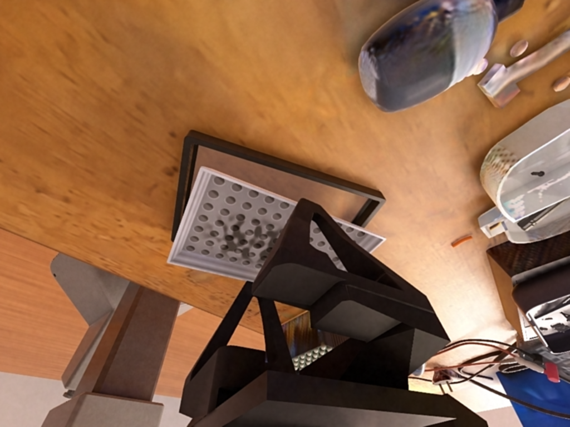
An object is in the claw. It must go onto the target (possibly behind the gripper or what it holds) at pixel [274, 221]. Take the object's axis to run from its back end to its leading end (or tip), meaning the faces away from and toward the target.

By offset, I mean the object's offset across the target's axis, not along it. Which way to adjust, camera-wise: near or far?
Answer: Near.
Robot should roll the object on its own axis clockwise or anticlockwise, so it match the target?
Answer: anticlockwise
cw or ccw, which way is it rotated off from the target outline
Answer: cw
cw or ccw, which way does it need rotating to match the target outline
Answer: ccw
